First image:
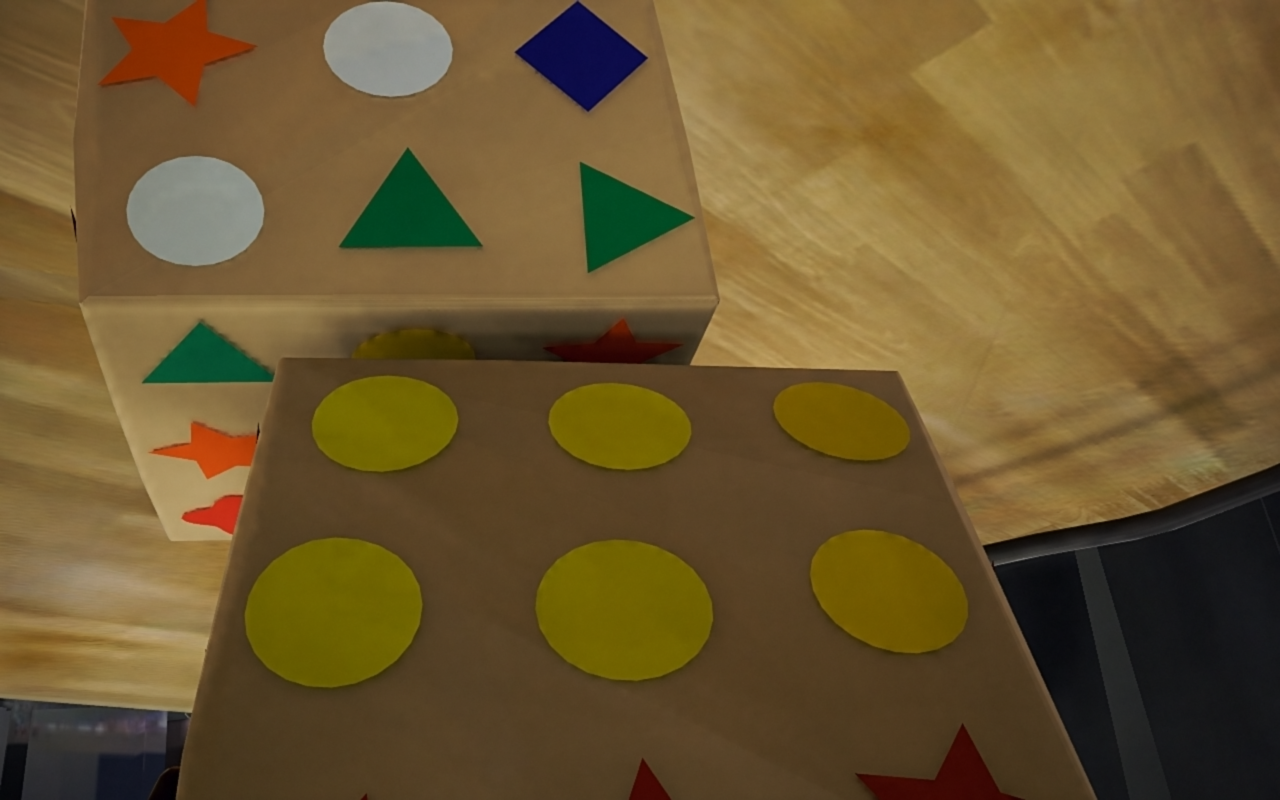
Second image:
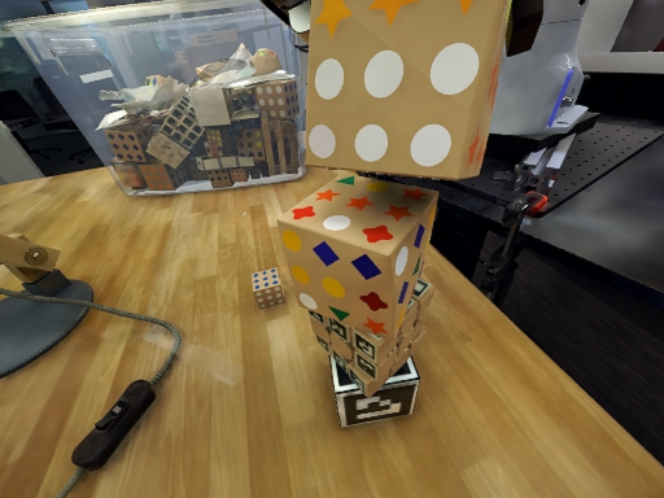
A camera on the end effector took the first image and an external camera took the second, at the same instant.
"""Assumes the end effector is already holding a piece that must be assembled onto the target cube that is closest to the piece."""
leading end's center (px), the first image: (575, 561)
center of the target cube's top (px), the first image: (407, 447)
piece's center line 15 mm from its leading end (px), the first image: (589, 684)
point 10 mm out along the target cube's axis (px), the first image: (410, 533)
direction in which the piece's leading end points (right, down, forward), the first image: [-0.13, -0.67, 0.73]
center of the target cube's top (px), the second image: (359, 202)
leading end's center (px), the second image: (398, 172)
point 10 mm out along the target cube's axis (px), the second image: (358, 182)
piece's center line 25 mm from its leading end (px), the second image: (407, 105)
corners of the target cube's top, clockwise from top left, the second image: (274, 217), (341, 171), (440, 188), (389, 254)
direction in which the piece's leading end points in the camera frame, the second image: [-0.06, 0.94, 0.32]
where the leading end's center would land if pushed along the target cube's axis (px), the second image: (396, 205)
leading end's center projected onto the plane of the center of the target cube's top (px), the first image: (560, 426)
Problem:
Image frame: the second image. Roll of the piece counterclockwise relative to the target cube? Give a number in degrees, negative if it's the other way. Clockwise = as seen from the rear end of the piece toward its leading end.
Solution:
1.8
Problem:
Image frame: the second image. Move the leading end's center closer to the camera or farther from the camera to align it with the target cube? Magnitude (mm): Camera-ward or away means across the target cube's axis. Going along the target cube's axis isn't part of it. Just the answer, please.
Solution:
3.3 mm farther
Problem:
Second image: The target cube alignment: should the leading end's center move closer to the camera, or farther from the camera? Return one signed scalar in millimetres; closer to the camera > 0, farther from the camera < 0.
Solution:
-3.3
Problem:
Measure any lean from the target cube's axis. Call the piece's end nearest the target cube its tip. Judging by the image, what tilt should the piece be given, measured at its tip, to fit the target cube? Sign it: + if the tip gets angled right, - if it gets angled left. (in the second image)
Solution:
5.8°
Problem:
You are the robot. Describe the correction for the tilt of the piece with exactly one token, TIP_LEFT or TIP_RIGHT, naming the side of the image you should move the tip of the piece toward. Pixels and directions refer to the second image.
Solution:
TIP_RIGHT
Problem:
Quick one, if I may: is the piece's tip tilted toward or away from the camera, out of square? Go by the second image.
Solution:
Toward
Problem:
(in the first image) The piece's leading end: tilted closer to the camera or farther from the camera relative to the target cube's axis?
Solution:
farther
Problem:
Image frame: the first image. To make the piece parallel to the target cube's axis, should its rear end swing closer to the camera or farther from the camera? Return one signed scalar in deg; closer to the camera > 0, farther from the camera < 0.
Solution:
-21.2
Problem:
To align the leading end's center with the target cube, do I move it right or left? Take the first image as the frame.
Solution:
left
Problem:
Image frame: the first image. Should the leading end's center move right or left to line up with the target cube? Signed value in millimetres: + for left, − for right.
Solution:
16.8
